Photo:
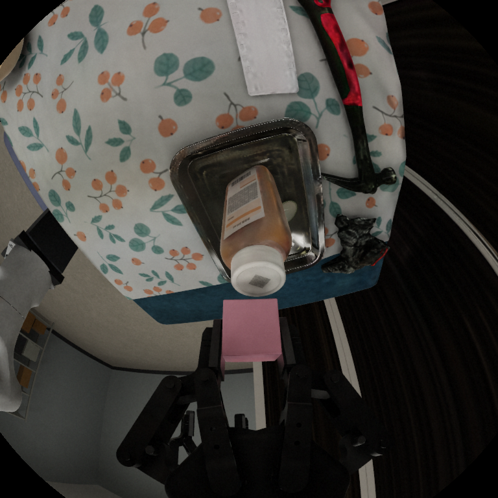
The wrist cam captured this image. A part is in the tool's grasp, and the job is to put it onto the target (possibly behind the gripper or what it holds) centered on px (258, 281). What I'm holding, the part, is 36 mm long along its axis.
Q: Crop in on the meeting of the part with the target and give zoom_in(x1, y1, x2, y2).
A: zoom_in(170, 200, 330, 360)
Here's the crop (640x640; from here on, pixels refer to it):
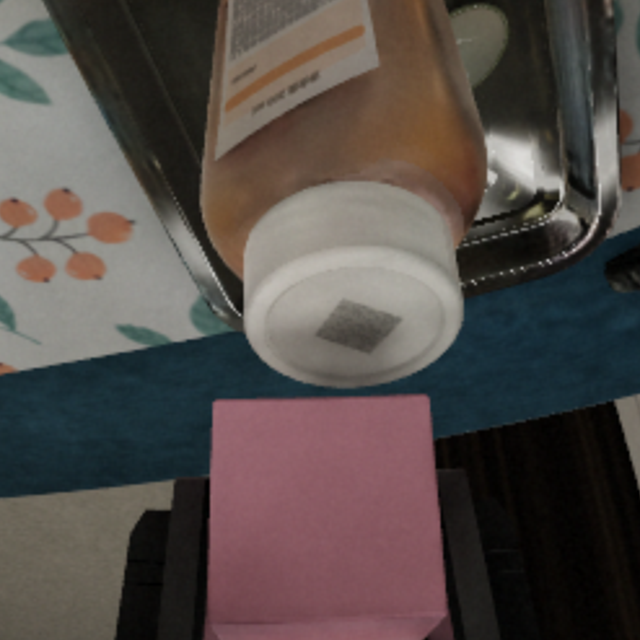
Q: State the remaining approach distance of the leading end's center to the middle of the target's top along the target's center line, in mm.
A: 18.2 mm
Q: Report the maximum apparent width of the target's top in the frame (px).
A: 220
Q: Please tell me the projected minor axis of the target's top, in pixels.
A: 137
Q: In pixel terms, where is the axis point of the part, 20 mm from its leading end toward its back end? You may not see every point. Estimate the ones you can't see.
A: (321, 542)
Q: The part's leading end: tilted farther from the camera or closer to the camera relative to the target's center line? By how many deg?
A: 10 degrees closer
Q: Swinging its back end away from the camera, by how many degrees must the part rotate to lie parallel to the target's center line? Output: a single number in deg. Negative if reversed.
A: -10
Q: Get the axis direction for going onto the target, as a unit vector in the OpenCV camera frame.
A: [-0.04, -0.68, 0.73]
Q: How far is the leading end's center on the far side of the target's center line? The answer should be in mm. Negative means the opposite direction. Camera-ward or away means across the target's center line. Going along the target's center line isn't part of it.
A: 6.2
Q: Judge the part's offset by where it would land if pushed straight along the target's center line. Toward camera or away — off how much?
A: 6.2 mm away from the camera.
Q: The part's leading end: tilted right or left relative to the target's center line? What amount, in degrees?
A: 1 degree right
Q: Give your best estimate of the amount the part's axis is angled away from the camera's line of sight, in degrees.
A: 69
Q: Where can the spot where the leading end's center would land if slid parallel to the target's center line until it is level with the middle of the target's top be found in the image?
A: (314, 351)
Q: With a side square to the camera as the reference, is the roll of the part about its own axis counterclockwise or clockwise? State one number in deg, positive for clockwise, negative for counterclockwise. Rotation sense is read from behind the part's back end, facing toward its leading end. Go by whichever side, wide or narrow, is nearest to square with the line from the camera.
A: 1
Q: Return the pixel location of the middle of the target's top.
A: (355, 328)
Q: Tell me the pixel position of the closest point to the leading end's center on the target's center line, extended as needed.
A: (362, 411)
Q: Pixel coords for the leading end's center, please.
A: (318, 433)
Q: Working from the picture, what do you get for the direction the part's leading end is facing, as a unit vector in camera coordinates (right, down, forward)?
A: [-0.02, -0.80, 0.61]
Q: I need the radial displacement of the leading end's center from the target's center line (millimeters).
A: 9.9
